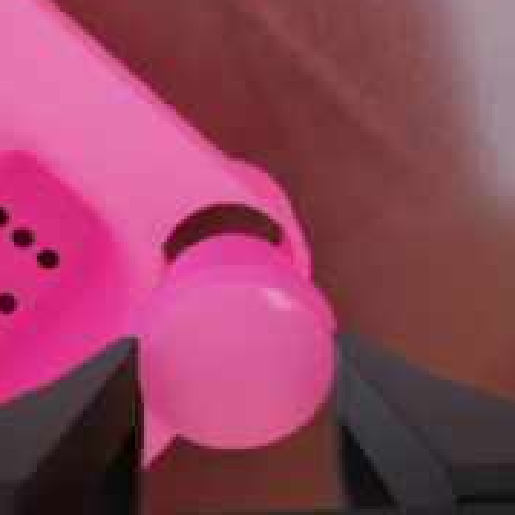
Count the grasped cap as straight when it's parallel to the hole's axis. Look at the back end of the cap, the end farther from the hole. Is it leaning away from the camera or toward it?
Away

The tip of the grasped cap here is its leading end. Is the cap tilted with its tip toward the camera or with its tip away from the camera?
It's tilted 12° with its tip toward the camera.

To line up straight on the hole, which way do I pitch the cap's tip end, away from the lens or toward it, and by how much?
Away from the lens, 12°

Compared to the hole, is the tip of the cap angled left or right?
Right.

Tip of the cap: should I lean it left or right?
Left.
